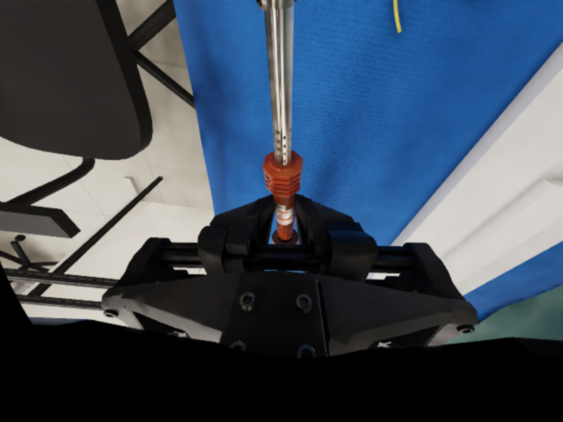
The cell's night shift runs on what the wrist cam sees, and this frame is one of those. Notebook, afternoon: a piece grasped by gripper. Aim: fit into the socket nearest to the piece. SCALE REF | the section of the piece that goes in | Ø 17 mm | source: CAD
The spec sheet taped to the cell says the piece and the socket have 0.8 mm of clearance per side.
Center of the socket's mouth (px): (285,236)
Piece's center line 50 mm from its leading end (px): (284,211)
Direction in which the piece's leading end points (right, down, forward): [0.03, 0.53, 0.85]
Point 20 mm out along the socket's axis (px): (285,224)
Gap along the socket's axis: 4.3 mm
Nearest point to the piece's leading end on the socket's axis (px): (285,234)
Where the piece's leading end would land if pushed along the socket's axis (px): (285,236)

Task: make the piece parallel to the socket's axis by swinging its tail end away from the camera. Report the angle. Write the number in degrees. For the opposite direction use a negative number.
17.3

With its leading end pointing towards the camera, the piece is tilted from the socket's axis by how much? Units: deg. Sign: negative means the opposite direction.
-17.3

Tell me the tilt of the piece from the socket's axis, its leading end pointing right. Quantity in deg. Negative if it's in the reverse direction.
0.6

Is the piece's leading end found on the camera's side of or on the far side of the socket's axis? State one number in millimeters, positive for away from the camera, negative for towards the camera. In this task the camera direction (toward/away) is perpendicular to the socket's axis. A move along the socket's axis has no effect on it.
0.6
